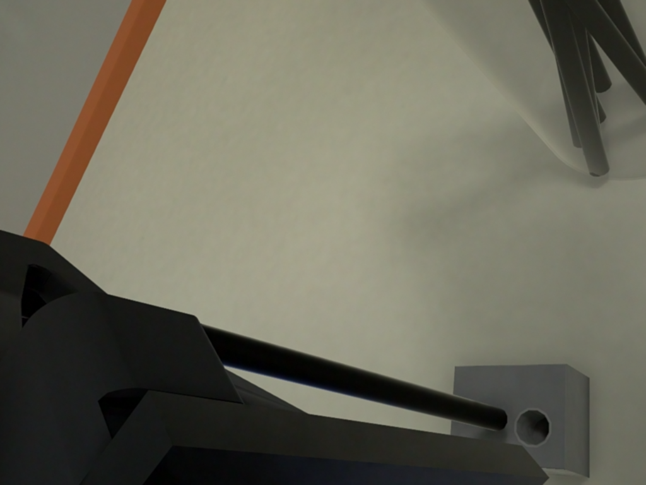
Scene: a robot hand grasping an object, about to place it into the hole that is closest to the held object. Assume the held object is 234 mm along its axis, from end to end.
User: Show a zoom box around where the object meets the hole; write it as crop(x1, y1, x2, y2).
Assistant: crop(430, 345, 570, 485)
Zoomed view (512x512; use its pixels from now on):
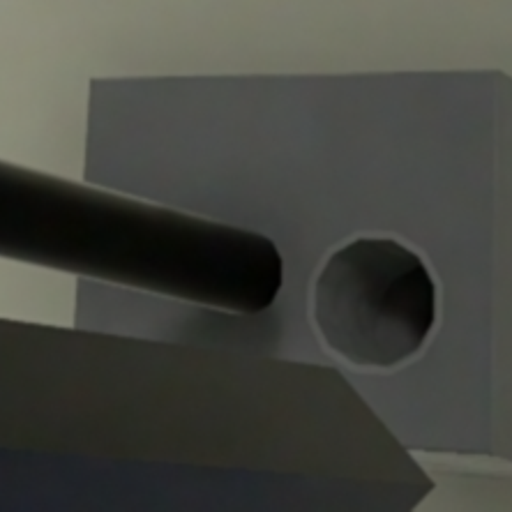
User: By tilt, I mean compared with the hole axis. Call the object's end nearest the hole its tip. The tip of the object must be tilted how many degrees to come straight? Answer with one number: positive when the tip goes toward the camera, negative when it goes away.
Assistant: -4°
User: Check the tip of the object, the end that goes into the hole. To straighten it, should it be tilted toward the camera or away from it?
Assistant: Away from it
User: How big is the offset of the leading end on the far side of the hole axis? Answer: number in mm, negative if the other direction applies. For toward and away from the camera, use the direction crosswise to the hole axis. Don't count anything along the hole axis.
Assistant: 9.1
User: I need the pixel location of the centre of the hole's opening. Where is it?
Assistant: [373, 301]
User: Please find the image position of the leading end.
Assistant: [245, 271]
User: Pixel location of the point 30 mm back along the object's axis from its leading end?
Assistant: [79, 228]
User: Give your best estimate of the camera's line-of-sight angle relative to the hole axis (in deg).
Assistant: 25 degrees
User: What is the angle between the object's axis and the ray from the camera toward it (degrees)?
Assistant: 32 degrees
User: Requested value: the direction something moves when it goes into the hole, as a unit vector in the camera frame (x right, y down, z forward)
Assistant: [0.61, 0.35, 0.71]
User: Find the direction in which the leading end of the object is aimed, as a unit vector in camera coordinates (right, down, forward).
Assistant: [0.69, 0.30, 0.66]
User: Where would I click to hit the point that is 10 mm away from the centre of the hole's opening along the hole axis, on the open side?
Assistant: [333, 284]
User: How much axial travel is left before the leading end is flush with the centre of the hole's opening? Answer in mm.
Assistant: 10.8 mm
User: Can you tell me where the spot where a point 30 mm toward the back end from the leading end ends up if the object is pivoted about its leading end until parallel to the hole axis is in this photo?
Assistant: [105, 215]
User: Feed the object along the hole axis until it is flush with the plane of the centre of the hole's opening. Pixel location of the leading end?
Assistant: [290, 289]
